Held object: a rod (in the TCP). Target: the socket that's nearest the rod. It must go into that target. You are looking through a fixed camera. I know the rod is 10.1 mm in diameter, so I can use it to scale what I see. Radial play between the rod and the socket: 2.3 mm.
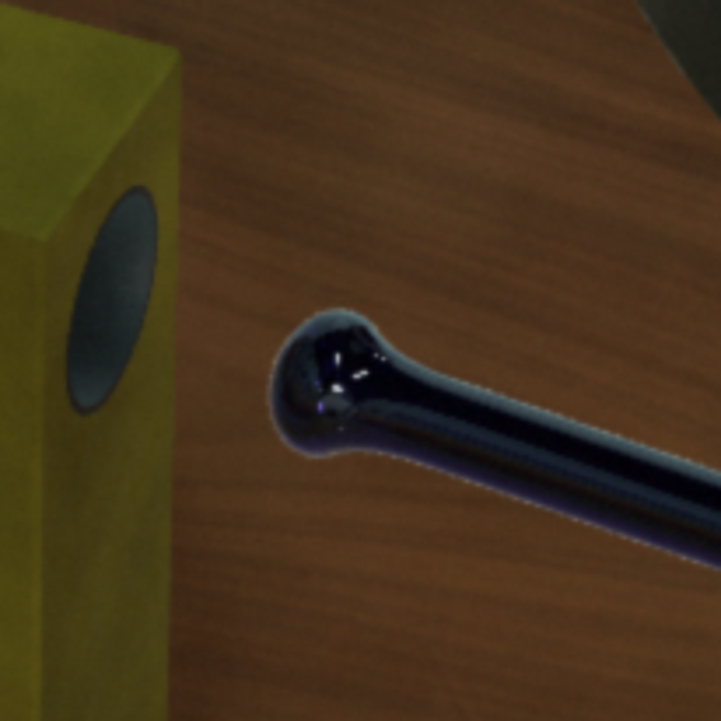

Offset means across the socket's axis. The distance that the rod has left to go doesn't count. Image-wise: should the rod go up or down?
Up

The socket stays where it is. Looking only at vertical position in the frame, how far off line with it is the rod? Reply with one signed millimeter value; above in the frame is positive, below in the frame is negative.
-1 mm

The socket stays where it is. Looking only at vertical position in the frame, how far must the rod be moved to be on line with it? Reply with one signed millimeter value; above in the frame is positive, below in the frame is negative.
+1 mm

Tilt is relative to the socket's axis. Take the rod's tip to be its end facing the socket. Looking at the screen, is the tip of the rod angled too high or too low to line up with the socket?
Too high

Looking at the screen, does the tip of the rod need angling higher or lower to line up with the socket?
Lower

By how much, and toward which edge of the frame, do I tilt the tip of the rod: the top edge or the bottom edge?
4° toward the bottom edge

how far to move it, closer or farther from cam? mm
closer, 4 mm
